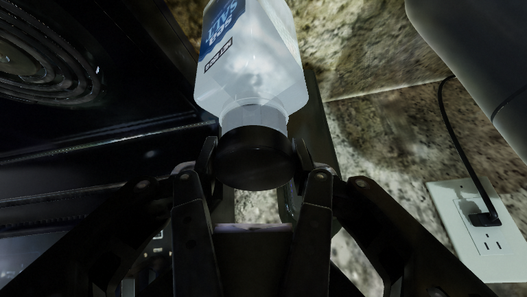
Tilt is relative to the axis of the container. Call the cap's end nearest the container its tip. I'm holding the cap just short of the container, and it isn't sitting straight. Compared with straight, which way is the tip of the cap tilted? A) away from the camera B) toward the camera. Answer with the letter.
A
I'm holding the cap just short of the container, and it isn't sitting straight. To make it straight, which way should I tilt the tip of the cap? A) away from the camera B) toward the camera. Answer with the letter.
B
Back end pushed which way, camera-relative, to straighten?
Away from the camera.
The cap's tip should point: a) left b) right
a
